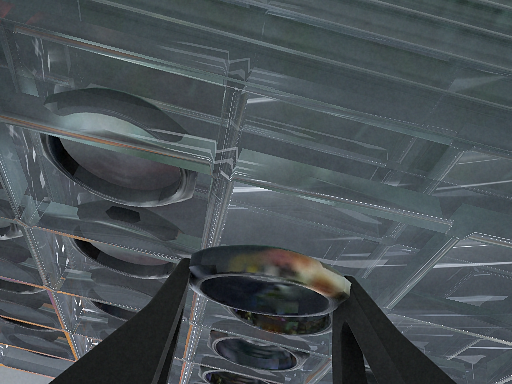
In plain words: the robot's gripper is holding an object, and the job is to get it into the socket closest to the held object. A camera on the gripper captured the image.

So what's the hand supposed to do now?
Swing the object's rear end 3.0 degrees left and 10.3 degrees toward the camera, pivoting on its leading end. Move the object 13.9 mm right and 2.1 mm toward the camera. Then push it straight in.

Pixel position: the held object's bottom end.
(268, 264)

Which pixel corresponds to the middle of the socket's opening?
(313, 251)

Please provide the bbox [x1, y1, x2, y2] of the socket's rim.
[211, 177, 447, 306]

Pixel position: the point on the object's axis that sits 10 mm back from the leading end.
(264, 294)

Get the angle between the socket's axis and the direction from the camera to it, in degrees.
59.2 degrees

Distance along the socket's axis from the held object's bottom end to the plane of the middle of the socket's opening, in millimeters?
6.9 mm

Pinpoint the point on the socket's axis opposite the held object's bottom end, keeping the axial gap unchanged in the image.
(311, 269)

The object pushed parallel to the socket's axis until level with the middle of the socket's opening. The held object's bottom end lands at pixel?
(272, 246)
